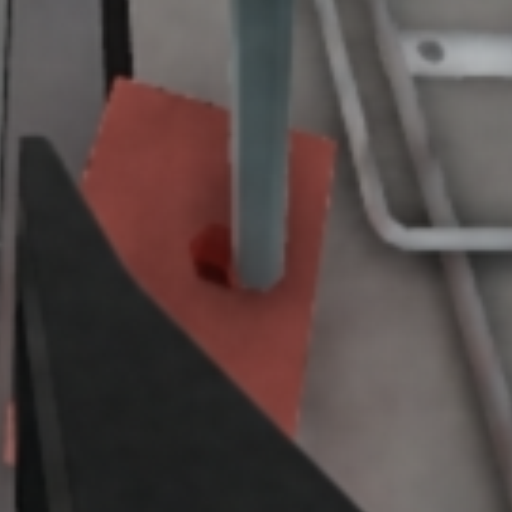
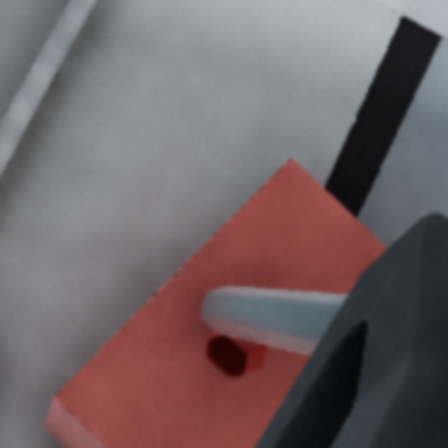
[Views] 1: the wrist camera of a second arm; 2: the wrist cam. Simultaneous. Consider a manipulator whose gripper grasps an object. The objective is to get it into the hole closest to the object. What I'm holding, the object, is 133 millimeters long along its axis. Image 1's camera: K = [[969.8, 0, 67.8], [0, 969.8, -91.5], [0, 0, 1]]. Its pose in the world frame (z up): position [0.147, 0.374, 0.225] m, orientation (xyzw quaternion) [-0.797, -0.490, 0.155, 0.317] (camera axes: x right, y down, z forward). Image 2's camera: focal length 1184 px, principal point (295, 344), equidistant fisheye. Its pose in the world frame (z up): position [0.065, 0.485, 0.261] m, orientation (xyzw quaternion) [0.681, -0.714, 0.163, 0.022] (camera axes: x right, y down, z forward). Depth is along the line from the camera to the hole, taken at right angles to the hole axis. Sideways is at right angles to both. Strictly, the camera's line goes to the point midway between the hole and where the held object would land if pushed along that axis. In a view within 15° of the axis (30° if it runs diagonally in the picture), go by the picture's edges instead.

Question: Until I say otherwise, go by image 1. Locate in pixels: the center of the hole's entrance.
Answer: (221, 254)
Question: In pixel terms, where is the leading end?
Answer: (257, 269)
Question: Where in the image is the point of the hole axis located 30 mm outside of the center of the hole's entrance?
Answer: (256, 179)
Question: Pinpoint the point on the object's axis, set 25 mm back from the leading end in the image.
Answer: (258, 177)
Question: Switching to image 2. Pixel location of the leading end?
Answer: (223, 309)
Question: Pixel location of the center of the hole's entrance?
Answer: (237, 345)
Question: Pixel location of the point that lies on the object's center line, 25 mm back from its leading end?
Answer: (262, 315)
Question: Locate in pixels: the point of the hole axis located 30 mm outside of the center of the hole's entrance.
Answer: (276, 307)
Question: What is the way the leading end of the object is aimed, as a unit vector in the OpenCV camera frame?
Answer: [-0.31, -0.07, 0.95]
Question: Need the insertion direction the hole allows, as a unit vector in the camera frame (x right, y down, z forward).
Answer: [-0.25, 0.20, 0.95]
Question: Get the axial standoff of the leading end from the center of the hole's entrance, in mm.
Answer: 3.5
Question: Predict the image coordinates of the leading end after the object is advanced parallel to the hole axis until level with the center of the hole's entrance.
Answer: (219, 314)
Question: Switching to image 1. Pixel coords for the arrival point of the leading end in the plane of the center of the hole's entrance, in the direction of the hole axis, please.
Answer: (253, 277)
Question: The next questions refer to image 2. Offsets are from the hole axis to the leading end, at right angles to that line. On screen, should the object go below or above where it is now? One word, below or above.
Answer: below
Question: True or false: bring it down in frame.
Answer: True
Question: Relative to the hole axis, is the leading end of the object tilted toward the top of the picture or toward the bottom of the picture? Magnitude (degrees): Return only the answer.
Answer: 15.3° up
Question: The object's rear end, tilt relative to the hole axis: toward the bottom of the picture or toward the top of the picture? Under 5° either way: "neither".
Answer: down
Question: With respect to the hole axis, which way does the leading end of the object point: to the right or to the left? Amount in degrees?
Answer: 3.8° left
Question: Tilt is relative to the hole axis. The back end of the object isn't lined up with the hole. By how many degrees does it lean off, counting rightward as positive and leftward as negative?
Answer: +3.8°
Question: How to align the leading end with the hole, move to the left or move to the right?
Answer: right
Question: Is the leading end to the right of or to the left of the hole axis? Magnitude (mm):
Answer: 3.3 mm left
